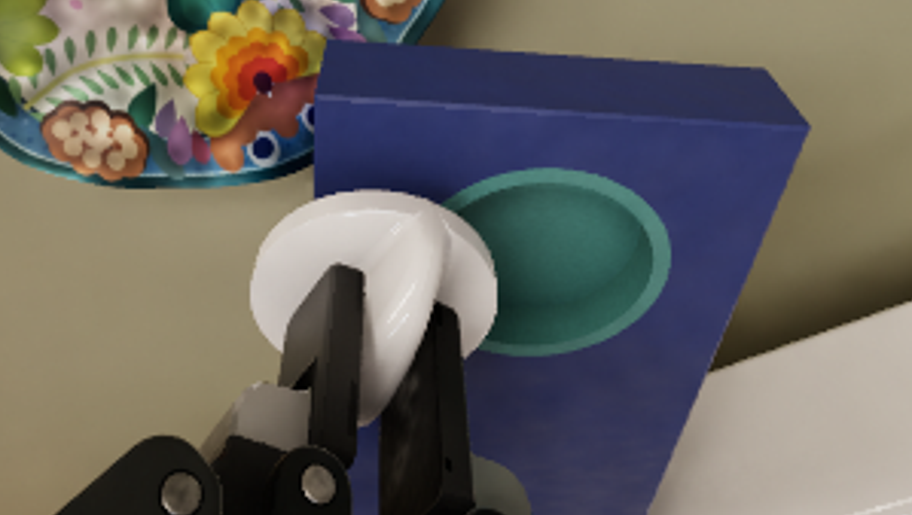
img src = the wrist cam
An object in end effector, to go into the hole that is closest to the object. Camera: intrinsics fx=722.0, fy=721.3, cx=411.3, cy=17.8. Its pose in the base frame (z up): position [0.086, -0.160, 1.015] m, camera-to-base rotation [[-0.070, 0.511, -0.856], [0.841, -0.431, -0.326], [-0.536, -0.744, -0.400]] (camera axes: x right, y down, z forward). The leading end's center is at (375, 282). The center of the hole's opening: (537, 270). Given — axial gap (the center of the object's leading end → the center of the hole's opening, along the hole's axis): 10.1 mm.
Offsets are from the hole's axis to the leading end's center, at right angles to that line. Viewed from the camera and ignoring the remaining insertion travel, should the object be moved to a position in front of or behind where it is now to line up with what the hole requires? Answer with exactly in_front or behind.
behind

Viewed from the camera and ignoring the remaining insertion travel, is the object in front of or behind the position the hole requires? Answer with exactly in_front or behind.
in_front

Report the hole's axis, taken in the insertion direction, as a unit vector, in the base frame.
[-1.00, -0.07, 0.00]

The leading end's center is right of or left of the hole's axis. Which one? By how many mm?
35.6 mm left

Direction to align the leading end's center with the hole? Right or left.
right

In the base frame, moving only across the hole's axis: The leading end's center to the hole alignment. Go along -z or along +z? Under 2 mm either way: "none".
-z

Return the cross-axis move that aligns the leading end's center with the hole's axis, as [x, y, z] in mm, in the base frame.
[-2.0, 26.7, -25.5]
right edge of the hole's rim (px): (652, 265)
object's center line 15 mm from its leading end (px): (371, 344)
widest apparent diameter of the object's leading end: 239 px
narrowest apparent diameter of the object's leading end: 170 px
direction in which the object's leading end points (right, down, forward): [0.00, -0.47, 0.89]
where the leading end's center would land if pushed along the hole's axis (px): (377, 246)
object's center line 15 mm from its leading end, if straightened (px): (371, 345)
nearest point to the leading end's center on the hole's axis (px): (544, 307)
